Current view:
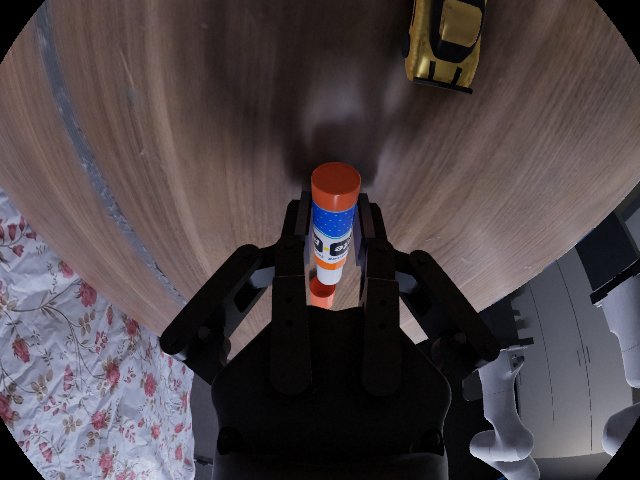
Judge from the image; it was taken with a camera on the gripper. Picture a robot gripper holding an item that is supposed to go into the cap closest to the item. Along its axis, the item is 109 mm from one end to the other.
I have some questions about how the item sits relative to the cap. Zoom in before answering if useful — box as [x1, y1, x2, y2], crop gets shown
[260, 220, 390, 350]
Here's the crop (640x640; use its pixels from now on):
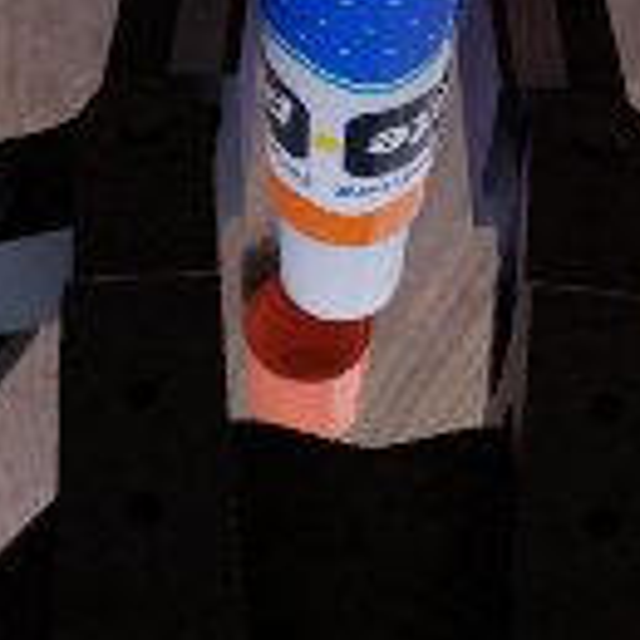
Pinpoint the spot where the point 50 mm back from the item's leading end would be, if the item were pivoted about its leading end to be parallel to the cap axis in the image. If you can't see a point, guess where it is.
(353, 92)
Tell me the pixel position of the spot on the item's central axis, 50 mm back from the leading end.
(352, 109)
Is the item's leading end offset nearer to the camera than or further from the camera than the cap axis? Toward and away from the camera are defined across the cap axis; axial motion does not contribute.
nearer
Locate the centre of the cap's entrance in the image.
(308, 324)
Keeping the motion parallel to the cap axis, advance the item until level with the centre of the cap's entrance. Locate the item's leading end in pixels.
(335, 337)
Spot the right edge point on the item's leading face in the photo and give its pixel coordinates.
(400, 268)
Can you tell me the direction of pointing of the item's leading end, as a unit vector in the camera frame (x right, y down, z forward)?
[0.00, 0.54, 0.84]
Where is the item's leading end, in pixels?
(340, 265)
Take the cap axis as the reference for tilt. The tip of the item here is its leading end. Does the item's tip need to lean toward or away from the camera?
It needs to lean toward the camera.
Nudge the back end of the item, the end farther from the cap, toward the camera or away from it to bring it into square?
Away from it
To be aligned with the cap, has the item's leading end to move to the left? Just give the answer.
yes
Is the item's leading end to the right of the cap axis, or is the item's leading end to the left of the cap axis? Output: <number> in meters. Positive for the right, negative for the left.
0.005
